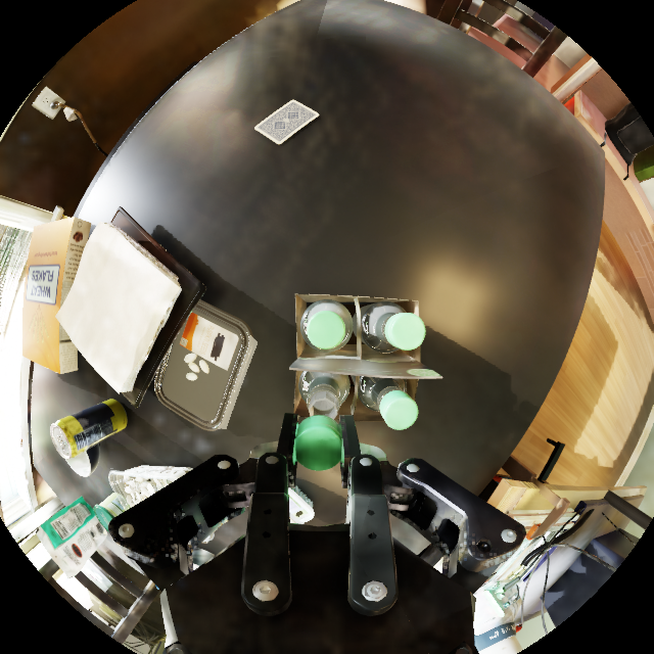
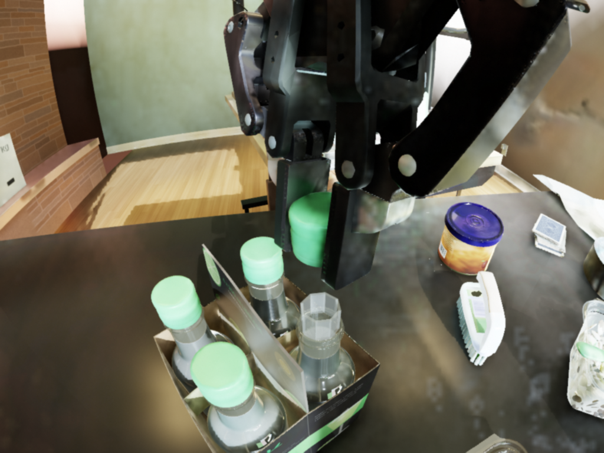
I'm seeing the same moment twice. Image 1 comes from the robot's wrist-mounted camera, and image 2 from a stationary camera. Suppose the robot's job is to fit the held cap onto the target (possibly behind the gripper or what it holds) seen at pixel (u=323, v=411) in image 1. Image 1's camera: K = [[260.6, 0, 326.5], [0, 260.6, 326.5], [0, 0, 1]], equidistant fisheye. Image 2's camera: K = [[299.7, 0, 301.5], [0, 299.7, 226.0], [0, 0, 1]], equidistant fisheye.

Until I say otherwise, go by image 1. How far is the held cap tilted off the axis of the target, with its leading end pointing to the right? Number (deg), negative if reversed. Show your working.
Leading end at [319, 435]
10 mm back along its center line: [318, 443]
If it were straight, that would be at [318, 444]
The difference has a component of 0.4 px to the right
At about 1.95 px/mm, that's 0.4 / 1.95 = 0.2 mm
Its rear end leans asin(0.2 / 10) = 1° that way, so its leading end points to the left
So: -1
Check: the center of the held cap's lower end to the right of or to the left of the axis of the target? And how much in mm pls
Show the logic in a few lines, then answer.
Leading end at [319, 435], target at [323, 411]
Gap along the axis ≈ 38.4 mm
Pushed straight on, it lands at [320, 411]
Its miss has a component of 2.2 px to the left
Scale that way ≈ 1.46 px/mm
Offset = 2.2 / 1.46 = 1.5 mm
So: 1.5 mm left
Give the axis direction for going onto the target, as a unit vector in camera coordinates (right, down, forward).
[0.00, -0.04, 1.00]
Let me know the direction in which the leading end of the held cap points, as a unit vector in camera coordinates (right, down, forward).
[-0.02, 0.01, 1.00]
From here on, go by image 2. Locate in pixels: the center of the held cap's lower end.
[324, 246]
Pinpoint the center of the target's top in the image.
[320, 306]
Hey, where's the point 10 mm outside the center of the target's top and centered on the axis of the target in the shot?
[320, 293]
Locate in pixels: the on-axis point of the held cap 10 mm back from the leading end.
[323, 226]
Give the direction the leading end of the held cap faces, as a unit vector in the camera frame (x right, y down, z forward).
[0.08, 0.81, 0.57]
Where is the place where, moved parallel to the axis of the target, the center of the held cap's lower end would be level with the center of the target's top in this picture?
[322, 308]
